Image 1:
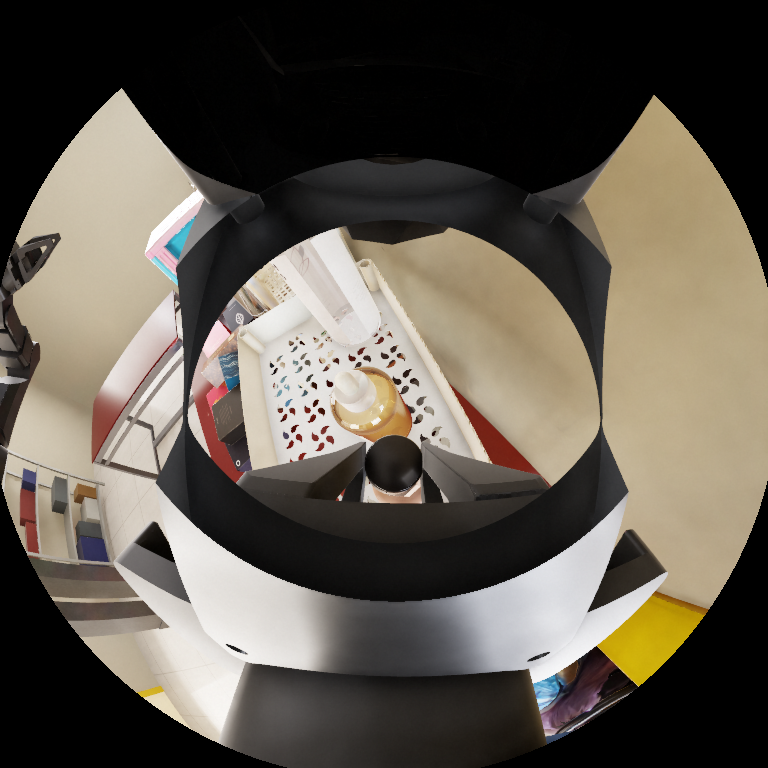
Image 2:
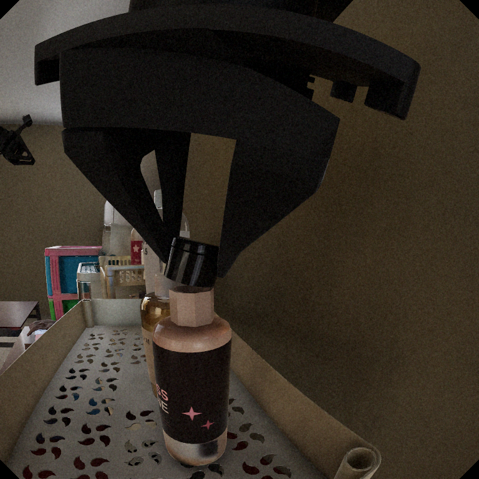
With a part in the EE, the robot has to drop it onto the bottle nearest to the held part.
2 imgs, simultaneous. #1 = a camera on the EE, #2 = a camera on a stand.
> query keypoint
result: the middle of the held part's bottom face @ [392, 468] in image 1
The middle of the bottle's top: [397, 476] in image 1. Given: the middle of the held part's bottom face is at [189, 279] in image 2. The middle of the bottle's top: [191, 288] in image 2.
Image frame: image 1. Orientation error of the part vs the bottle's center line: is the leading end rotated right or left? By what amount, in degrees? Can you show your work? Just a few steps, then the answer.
Leading end at [392, 468]
10 mm back along its center line: [392, 466]
If it were straight, that would be at [387, 466]
The difference has a component of 4.5 px right
At about 2.08 px/mm, that's 4.5 / 2.08 = 2.2 mm
Its tail end leans asin(2.2 / 10) = 13° that way, so its leading end points left
Final answer: 13° left
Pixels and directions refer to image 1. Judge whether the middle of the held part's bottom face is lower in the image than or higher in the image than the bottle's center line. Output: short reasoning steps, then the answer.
Leading end at [392, 468], bottle at [397, 476]
Gap along the axis ≈ 3.9 mm
Pushed straight on, it lands at [393, 469]
Its miss has a component of 7.1 px up in the image
Scale that way ≈ 1.9 px/mm
Offset = 7.1 / 1.9 = 3.7 mm
Final answer: Higher
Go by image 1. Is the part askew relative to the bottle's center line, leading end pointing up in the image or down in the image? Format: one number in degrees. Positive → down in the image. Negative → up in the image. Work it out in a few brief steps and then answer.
Leading end at [392, 468]
10 mm back along its center line: [392, 466]
If it were straight, that would be at [387, 466]
The difference has a component of 0.1 px up in the image
At about 2.09 px/mm, that's 0.1 / 2.09 = 0.0 mm
Its tail end leans asin(0.0 / 10) = 0° that way
Final answer: 0
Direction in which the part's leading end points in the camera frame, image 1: [0.03, 0.41, 0.91]
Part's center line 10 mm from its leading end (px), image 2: [193, 259]
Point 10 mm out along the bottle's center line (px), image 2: [191, 267]
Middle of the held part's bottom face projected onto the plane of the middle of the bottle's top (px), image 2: [189, 286]
